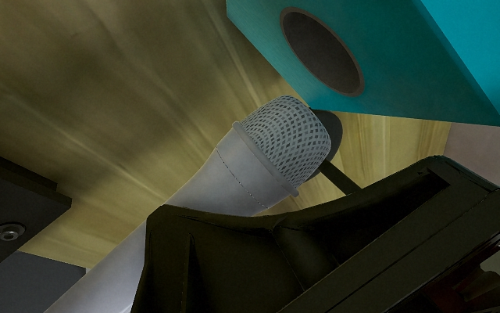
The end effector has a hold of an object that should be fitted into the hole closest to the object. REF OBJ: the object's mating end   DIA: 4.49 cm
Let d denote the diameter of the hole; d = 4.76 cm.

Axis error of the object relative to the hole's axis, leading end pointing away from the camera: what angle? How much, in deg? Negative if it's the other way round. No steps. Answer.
1
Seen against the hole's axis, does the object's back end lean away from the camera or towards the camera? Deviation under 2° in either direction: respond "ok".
ok
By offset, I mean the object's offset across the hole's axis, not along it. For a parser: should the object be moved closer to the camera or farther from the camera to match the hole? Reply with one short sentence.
It should be moved closer to the camera.
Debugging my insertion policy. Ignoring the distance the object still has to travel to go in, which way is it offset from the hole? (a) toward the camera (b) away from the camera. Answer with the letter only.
b
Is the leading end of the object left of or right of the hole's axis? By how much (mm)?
18.6 mm right
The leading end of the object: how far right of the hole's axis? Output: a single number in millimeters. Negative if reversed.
18.6
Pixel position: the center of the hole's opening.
x=319, y=56
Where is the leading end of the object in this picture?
x=311, y=117
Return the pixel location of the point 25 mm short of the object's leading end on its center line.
x=275, y=149
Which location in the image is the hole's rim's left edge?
x=283, y=20
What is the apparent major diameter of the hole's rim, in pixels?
104
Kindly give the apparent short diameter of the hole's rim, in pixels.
41
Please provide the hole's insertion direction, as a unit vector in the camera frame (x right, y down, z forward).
[0.70, -0.71, -0.11]
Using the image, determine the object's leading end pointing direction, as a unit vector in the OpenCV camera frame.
[0.75, -0.65, -0.09]
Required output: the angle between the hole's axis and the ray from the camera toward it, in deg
70
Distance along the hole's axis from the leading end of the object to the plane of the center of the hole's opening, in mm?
20.4 mm
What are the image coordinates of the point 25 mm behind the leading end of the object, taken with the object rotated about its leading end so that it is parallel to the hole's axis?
x=277, y=151
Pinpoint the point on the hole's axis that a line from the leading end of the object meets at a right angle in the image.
x=287, y=88
